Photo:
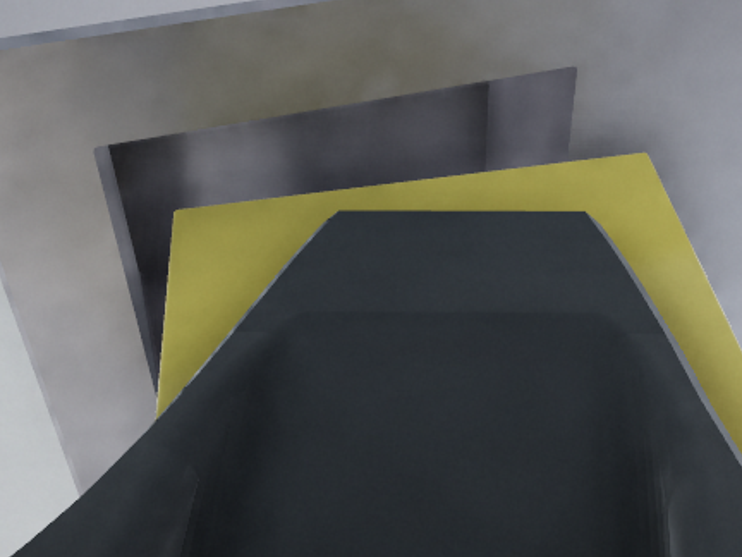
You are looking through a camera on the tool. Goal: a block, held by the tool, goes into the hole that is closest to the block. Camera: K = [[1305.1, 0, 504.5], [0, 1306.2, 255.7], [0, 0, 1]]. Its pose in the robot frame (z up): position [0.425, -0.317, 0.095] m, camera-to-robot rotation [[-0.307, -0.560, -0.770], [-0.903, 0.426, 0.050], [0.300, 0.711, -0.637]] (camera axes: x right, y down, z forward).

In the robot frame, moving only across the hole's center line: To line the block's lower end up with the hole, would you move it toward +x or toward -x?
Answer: +x

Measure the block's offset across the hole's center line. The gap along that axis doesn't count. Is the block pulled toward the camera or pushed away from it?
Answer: pushed

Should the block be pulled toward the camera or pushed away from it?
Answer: pulled

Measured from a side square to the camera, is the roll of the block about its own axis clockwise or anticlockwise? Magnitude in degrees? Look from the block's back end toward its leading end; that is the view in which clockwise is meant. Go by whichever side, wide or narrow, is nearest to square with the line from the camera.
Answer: 3.3 degrees clockwise

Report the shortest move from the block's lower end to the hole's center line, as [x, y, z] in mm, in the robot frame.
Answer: [5.0, 3.3, 0.0]

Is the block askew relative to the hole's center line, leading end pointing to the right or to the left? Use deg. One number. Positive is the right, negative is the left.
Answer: +6.2

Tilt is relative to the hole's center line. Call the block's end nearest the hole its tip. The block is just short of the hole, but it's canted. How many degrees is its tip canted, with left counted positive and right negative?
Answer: -6.2°

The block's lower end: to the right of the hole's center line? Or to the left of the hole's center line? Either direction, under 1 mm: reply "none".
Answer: right

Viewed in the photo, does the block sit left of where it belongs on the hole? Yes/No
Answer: No

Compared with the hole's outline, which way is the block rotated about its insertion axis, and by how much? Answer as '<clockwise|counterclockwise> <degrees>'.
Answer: counterclockwise 2.2

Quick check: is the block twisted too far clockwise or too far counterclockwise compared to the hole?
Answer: counterclockwise

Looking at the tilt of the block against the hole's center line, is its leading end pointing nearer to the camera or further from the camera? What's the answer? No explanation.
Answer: further

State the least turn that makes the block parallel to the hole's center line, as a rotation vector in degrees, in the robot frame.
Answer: [4, -15, 0]

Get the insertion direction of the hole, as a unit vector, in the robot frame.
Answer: [0.00, 0.00, -1.00]

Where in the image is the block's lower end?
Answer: (432, 360)

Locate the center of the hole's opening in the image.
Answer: (355, 268)

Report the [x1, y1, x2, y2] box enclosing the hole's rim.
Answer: [92, 65, 577, 441]

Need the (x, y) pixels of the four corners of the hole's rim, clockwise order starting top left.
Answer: (92, 147), (577, 65), (546, 356), (167, 441)

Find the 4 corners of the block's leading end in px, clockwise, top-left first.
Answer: (172, 208), (647, 150), (640, 481), (249, 539)

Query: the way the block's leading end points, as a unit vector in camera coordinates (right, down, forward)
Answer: [-0.16, -0.57, 0.81]

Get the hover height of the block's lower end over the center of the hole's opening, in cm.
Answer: 0.99

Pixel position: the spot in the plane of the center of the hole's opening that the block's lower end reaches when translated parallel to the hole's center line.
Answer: (406, 282)
